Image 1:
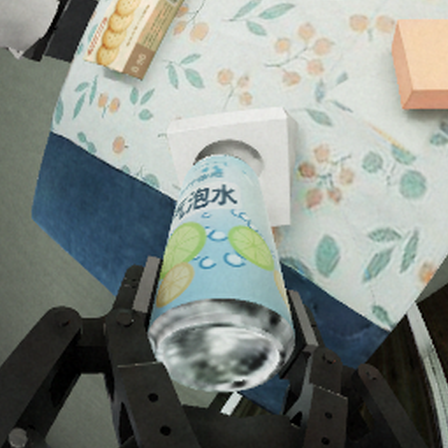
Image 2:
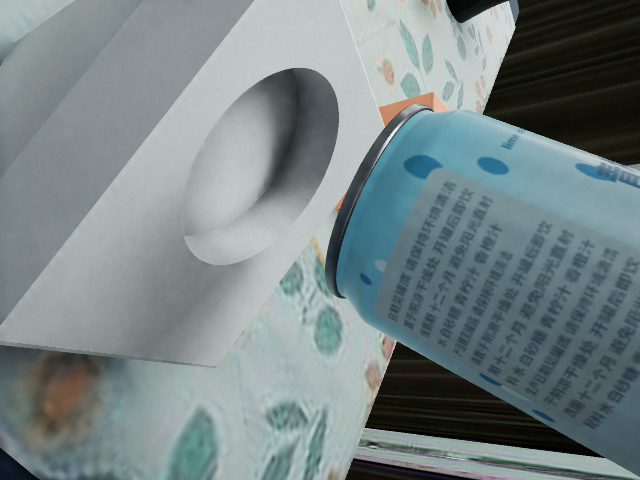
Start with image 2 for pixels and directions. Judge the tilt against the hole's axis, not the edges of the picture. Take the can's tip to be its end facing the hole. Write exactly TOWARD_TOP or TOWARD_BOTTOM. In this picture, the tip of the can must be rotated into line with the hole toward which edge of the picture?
TOWARD_TOP
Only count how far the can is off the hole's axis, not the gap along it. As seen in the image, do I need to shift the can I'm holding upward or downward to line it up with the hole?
downward
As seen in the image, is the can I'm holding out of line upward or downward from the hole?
upward
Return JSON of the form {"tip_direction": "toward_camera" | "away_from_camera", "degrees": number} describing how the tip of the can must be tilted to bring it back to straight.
{"tip_direction": "away_from_camera", "degrees": 3.4}
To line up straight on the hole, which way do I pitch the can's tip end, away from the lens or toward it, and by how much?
Away from the lens, 3.4°
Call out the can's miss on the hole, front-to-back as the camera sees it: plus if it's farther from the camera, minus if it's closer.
-2.7 mm
